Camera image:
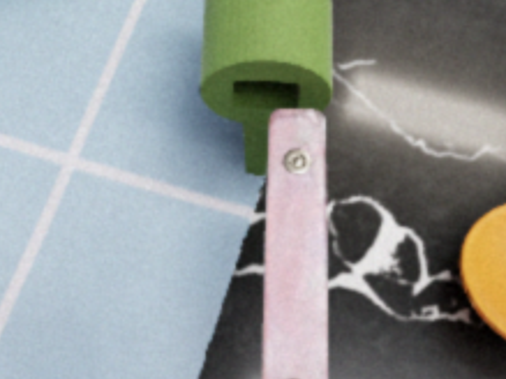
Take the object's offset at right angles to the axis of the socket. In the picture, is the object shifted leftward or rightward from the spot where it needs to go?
It's shifted rightward.
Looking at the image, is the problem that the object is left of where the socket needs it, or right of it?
It's right of it.
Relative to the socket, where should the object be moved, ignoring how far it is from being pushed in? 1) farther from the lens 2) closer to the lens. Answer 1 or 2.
1
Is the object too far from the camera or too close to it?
Too close to the camera, by 3.6 mm.
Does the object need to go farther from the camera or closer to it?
Farther from the camera, by 3.6 mm.
